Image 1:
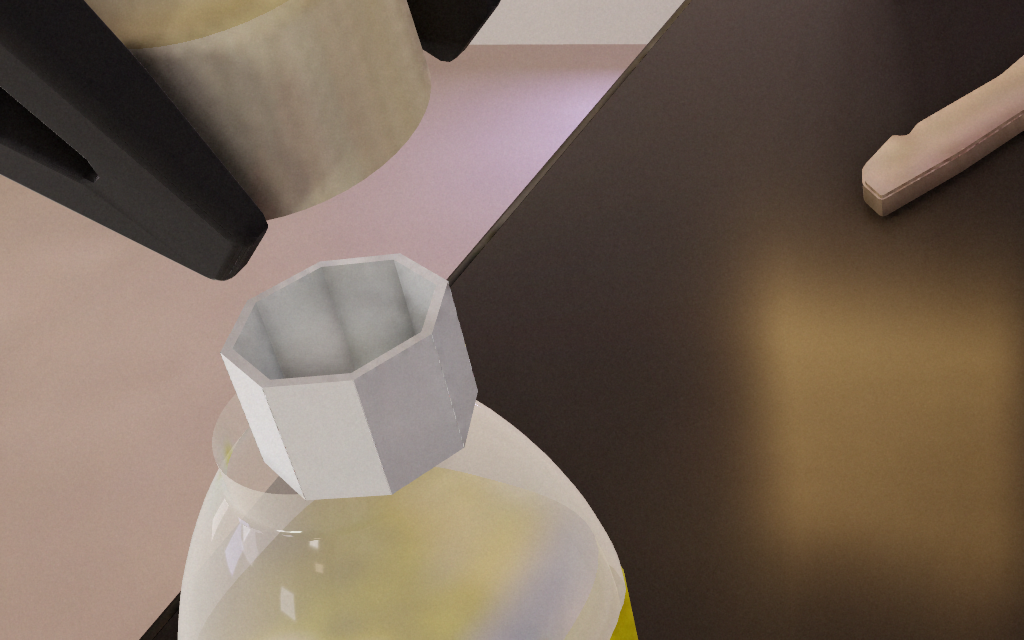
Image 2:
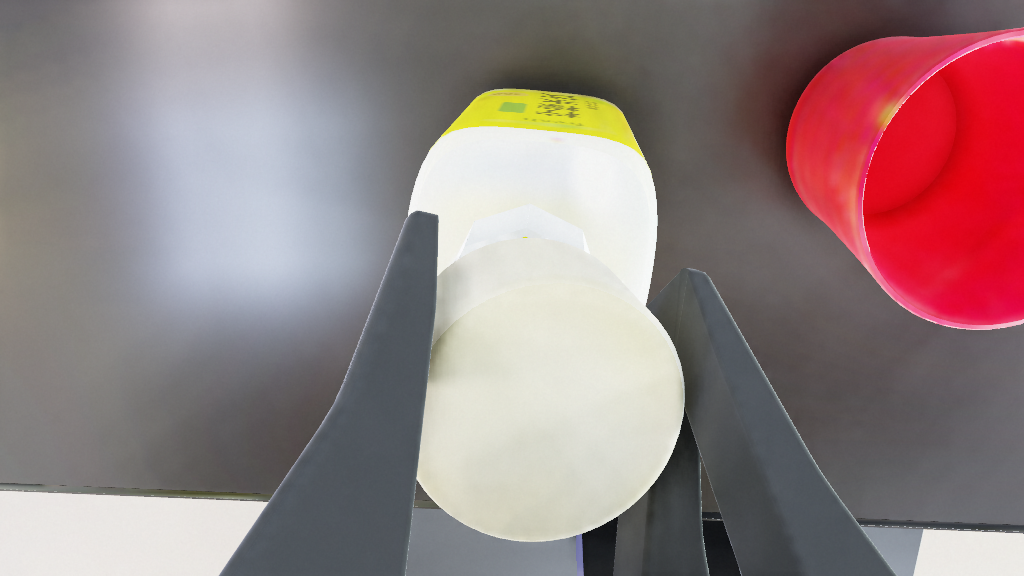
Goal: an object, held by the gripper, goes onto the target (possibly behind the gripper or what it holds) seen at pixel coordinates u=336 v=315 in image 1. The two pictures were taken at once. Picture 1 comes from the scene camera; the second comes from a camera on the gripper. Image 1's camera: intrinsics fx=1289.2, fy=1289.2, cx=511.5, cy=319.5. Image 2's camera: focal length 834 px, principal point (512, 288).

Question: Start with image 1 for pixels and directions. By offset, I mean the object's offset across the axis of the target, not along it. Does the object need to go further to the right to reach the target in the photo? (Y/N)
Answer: N
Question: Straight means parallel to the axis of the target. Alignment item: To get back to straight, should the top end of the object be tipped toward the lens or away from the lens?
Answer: The top end should be tipped 10° away from the lens.
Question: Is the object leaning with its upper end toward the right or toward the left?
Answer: Its upper end is leaning toward the left.
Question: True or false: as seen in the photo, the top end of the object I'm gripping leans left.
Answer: True
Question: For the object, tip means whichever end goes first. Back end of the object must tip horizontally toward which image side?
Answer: Right
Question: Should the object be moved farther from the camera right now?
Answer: Yes
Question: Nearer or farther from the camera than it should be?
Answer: nearer
